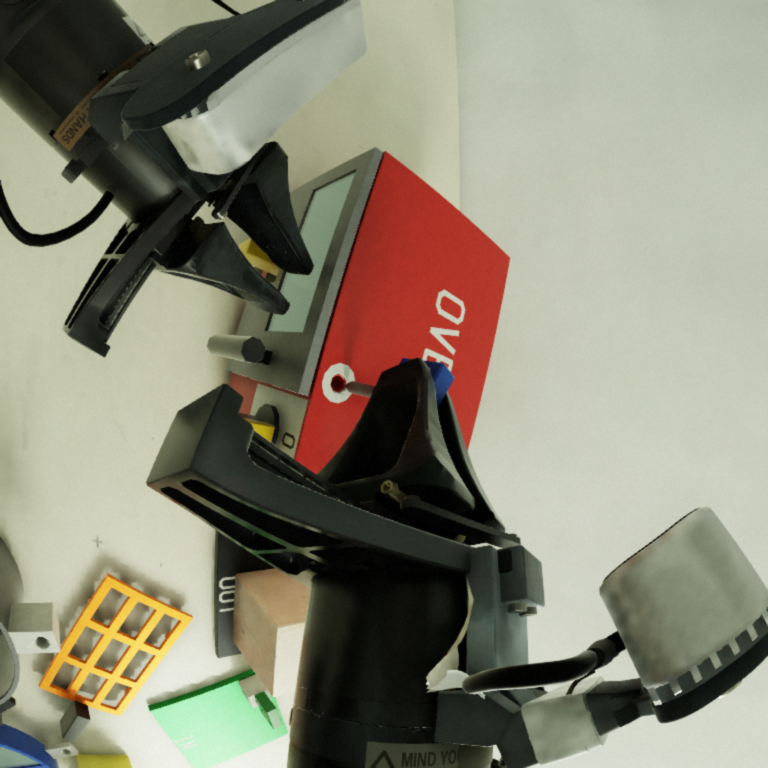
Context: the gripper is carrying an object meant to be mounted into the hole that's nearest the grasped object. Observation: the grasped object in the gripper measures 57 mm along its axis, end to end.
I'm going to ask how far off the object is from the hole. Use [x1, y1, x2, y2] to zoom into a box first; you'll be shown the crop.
[310, 330, 410, 430]
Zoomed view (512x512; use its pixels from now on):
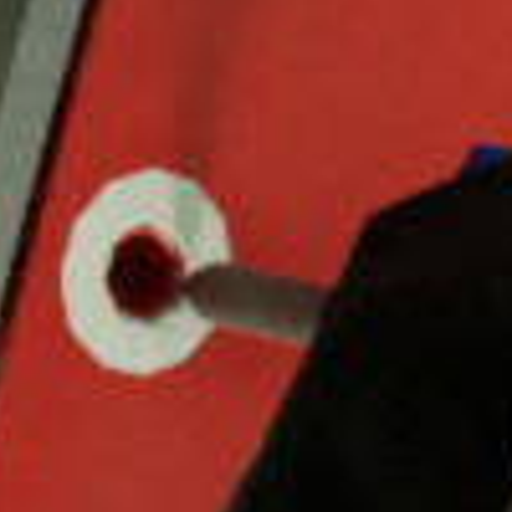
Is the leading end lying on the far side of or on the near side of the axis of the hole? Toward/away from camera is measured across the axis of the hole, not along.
far side
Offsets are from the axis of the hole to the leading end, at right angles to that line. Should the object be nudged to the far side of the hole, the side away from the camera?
No
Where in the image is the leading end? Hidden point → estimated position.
(186, 285)
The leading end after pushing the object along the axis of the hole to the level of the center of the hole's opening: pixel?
(175, 282)
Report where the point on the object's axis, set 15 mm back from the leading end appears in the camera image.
(280, 307)
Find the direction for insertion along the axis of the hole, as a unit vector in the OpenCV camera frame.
[-0.66, -0.13, 0.74]
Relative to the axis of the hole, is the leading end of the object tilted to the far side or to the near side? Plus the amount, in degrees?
0°
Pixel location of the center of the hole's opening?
(148, 272)
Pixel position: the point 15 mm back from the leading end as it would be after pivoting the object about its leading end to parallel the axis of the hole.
(280, 306)
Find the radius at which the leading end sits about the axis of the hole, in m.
0.0036 m
